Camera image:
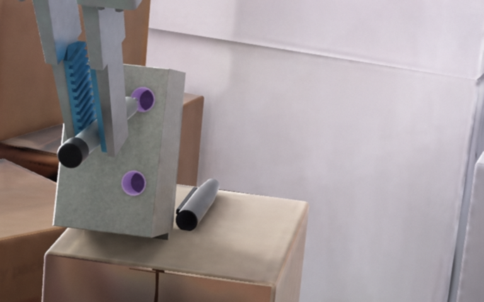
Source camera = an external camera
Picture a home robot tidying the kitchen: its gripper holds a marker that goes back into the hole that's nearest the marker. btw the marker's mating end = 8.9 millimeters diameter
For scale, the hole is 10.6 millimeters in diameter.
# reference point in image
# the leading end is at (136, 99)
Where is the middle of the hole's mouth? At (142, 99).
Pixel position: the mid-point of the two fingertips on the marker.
(98, 141)

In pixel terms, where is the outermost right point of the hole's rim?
(153, 99)

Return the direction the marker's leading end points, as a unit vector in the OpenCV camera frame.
[0.30, -0.34, 0.89]

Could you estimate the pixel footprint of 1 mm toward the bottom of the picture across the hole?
2.1

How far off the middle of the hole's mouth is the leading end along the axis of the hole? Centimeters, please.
Hard to tell when looking along the axis: roughly 0 to 2.6 cm. A side view would settle it.

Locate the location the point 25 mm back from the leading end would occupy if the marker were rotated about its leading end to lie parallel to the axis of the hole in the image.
(124, 97)

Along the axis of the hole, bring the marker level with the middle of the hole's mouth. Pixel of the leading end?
(136, 99)

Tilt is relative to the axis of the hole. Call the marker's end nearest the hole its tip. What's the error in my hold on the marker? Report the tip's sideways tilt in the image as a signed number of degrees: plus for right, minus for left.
9°

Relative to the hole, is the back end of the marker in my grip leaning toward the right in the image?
No

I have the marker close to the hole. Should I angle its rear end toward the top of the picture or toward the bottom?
Top
